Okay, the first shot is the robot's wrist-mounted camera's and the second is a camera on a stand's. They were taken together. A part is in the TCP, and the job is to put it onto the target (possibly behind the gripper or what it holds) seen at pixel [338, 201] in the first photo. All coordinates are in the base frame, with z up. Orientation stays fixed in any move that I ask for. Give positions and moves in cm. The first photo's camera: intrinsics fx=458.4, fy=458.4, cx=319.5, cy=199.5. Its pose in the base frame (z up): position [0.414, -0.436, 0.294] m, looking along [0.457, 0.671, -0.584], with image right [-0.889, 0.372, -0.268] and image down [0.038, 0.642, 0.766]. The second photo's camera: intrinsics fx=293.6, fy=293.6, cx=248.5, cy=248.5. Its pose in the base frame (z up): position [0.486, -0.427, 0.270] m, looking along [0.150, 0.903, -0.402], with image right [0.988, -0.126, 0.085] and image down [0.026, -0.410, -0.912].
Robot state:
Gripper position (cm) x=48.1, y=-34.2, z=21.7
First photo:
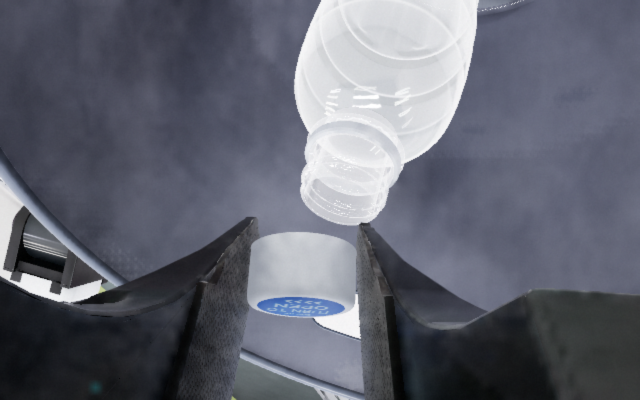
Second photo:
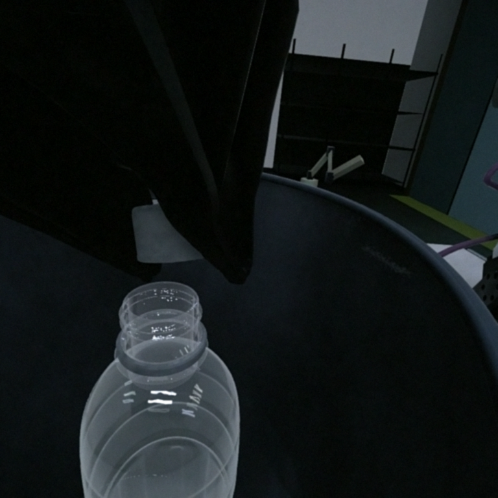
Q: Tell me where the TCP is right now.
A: x=48.1, y=-34.2, z=21.7
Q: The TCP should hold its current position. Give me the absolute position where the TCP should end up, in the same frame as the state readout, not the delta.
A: x=48.1, y=-34.2, z=21.7
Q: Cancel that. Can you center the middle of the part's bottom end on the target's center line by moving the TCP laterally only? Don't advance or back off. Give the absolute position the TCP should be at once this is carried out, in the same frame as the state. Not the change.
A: x=47.3, y=-34.5, z=21.7
